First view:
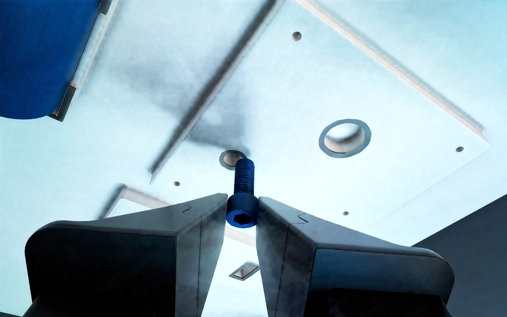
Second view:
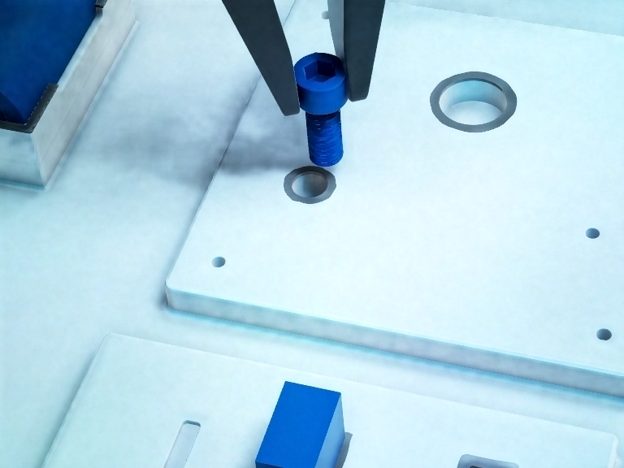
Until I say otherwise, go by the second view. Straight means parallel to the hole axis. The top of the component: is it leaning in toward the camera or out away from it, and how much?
In toward the camera, 3 degrees
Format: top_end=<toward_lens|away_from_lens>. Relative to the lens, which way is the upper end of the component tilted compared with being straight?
top_end=toward_lens
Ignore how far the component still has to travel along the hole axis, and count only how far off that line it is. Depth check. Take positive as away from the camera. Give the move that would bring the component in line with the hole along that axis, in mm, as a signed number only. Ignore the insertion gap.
-4.0
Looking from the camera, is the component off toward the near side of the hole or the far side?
Far side
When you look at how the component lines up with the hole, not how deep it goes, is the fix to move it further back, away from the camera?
No
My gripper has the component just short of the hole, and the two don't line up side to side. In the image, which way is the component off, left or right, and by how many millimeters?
Right, 4.6 mm
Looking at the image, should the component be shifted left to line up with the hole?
Yes
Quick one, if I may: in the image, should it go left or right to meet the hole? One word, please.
left
